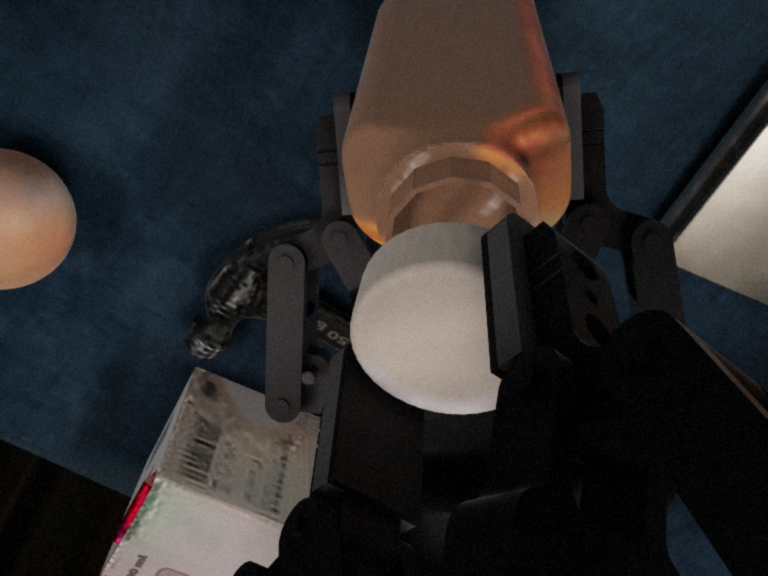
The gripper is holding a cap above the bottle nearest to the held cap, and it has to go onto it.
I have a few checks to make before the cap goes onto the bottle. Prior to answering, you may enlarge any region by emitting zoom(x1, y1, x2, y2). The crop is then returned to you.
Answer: zoom(270, 140, 560, 430)
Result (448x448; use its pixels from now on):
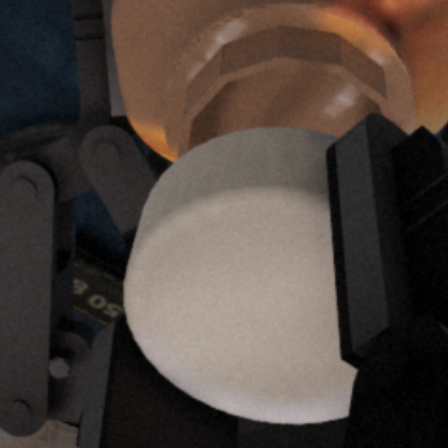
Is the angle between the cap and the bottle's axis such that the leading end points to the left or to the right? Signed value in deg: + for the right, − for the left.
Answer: 4.4
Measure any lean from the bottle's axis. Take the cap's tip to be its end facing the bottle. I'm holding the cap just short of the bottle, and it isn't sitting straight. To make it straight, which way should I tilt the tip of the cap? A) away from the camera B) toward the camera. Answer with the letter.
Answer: A
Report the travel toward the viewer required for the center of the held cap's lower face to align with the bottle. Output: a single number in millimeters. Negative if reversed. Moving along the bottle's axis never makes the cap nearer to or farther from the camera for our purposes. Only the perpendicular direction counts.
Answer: -1
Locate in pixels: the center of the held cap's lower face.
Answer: (285,247)
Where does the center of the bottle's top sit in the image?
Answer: (289,157)
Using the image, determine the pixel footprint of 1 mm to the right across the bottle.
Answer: 6.4
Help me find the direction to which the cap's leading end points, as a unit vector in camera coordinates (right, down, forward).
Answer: [0.15, -0.61, 0.77]
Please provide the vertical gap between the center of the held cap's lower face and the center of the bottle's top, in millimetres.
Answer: 24 mm
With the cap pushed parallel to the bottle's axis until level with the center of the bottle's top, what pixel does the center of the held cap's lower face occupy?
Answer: (285,155)
